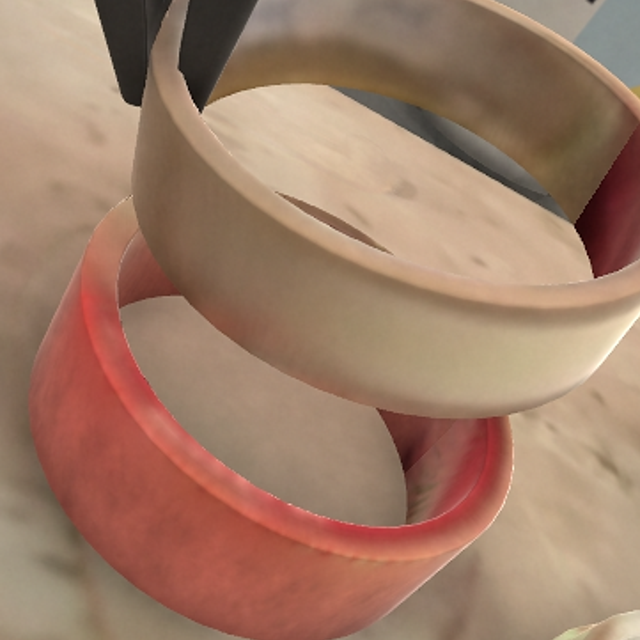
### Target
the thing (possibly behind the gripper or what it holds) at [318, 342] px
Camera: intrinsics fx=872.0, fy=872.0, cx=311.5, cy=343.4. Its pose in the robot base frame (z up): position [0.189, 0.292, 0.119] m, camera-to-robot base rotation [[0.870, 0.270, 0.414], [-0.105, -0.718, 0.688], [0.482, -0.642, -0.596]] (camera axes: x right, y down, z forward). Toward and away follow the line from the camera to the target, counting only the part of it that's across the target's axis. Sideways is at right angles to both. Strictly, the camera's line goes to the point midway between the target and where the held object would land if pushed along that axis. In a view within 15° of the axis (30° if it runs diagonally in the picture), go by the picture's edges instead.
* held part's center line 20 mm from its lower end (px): [428, 117]
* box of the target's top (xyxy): [81, 177, 516, 560]
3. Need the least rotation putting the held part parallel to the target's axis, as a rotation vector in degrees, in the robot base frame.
[-3, 14, 0]
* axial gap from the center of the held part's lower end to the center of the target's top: 16.2 mm
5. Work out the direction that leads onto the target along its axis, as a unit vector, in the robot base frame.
[0.00, 0.00, -1.00]
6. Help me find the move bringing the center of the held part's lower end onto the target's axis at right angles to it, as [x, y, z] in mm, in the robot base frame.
[-6.1, -17.1, 0.0]
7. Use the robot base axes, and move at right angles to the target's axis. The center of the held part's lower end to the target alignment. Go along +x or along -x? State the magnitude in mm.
-x, 6.1 mm
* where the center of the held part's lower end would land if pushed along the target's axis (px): [337, 282]
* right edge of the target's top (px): [513, 487]
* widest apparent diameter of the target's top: 495 px
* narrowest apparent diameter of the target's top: 299 px
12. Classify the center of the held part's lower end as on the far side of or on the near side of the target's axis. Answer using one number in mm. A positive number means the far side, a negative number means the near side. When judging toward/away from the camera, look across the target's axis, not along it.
+17.8
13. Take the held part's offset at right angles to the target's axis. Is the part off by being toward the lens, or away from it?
Away from the lens, 17.8 mm.
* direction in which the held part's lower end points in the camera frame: [-0.26, 0.65, 0.71]
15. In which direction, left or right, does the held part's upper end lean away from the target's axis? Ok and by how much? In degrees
left, 10.5 deg
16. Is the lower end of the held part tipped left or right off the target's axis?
right
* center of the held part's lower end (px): [385, 216]
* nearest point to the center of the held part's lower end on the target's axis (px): [370, 273]
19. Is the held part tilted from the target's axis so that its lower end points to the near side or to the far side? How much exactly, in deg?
far side, 9.9 deg
